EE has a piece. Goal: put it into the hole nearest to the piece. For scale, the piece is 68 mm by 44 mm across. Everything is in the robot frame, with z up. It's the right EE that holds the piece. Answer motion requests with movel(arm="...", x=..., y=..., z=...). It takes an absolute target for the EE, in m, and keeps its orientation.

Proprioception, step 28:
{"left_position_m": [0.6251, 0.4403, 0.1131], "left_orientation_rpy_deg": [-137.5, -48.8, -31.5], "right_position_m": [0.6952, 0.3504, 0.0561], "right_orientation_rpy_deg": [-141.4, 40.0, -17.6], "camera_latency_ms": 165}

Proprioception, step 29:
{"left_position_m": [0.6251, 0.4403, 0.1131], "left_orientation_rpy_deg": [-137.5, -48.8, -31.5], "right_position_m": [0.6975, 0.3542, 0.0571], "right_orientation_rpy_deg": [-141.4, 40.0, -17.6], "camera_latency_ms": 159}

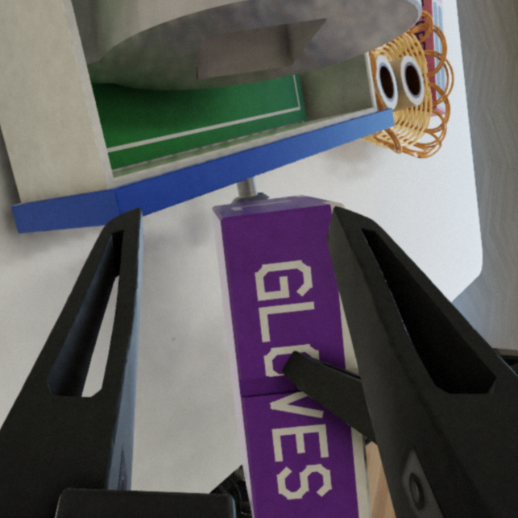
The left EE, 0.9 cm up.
movel(arm="left", x=0.6251, y=0.4403, z=0.1221)
